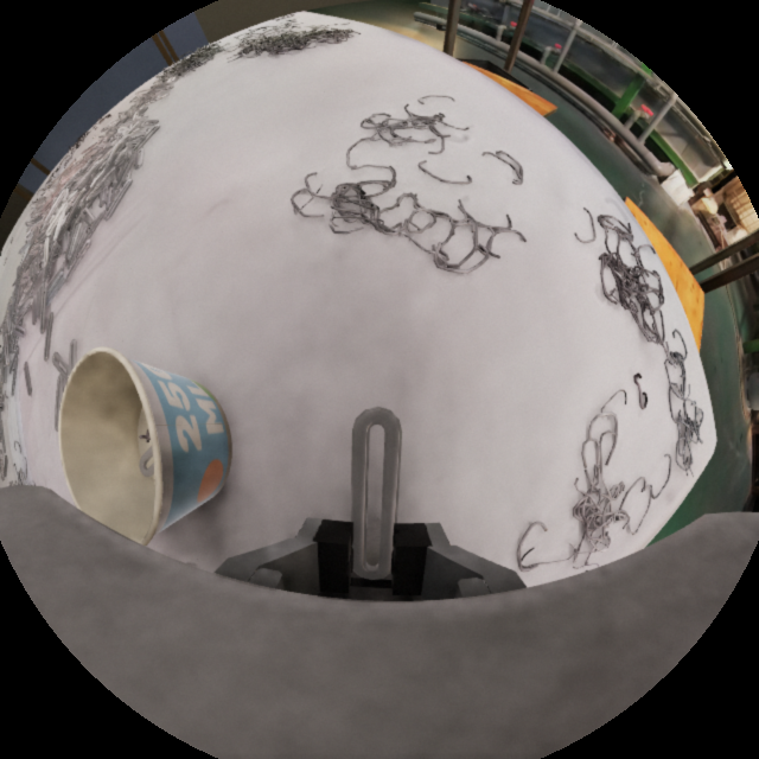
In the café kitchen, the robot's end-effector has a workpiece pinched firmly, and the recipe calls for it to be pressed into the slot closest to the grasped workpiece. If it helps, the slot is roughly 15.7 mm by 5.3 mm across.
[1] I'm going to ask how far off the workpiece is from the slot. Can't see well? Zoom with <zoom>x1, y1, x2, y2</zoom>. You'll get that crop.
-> <zoom>270, 410, 460, 600</zoom>
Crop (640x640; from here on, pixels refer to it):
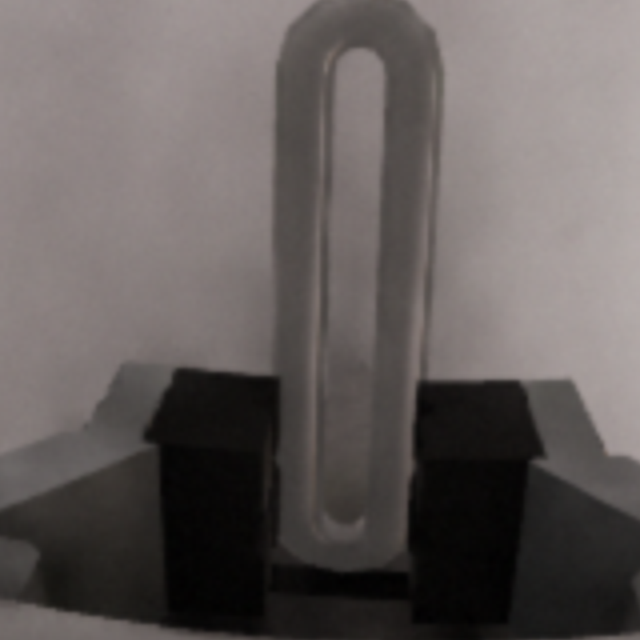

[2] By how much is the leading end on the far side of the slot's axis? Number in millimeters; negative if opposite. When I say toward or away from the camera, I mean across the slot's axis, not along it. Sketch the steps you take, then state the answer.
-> Leading end at (342, 566), slot at (339, 583)
Gap along the axis ≈ 0.4 mm
Pushed straight in, it lands at (342, 568)
Its miss has a component of 14.2 px away from the camera
Scale that way ≈ 5.26 px/mm
Offset = 14.2 / 5.26 = 2.7 mm
So: 2.7

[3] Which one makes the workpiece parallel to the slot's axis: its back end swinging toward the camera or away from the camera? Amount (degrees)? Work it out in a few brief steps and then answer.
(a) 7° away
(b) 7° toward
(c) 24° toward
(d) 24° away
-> If it were straight, the workpiece would be seen about 56° from end-on
It's seen about 49° from end-on
Its back end leans 56 - 49 = 7° toward the camera, so its leading end points away from the camera
So: a
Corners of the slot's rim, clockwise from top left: (264, 562), (418, 572), (419, 601), (257, 591)
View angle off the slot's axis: 55°
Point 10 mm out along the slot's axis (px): (343, 503)
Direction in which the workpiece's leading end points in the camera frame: [-0.04, 1.00, 0.01]
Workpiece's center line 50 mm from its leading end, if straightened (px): (363, 94)
